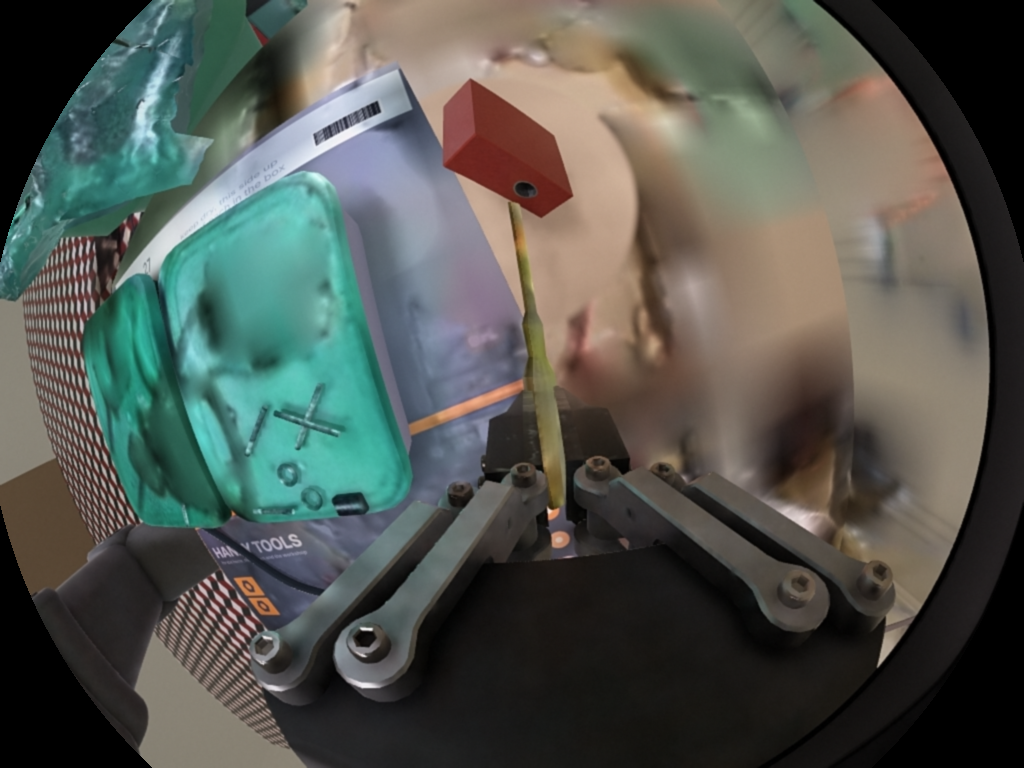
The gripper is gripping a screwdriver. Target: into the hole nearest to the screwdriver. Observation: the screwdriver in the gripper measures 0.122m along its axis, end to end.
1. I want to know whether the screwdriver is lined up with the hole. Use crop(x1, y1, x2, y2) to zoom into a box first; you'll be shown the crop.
crop(460, 160, 570, 270)
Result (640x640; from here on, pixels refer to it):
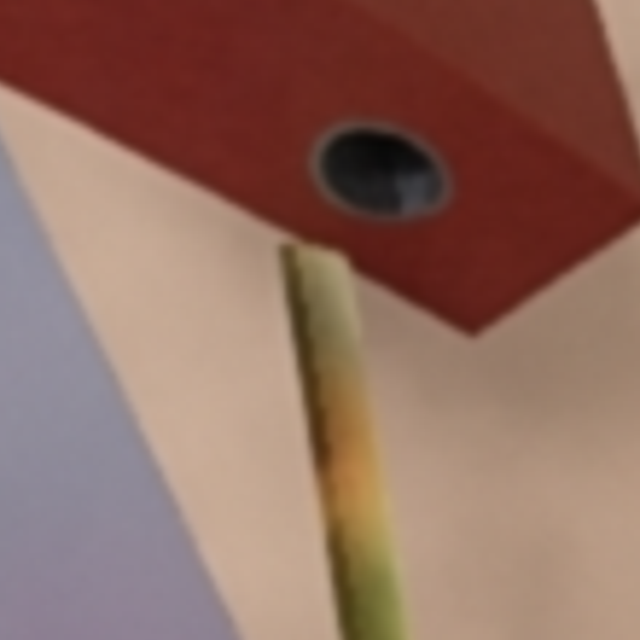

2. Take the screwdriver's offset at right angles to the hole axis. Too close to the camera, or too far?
Too far.

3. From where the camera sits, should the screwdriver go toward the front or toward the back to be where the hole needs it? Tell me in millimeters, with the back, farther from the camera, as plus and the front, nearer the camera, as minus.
-4.4 mm

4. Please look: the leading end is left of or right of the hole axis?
left

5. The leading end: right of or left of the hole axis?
left

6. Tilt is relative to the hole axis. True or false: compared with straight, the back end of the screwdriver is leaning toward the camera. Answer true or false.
false

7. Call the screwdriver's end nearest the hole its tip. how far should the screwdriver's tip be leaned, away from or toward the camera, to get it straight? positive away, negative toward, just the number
+15°

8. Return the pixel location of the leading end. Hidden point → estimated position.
(312, 253)

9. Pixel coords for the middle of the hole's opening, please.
(380, 174)

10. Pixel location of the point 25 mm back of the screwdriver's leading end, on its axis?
(361, 576)

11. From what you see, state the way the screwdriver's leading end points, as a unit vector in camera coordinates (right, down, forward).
[-0.13, -0.99, -0.01]

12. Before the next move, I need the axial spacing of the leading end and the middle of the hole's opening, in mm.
2.5 mm

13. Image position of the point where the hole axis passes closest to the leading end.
(385, 198)

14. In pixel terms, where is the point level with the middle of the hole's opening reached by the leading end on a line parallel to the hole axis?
(308, 229)
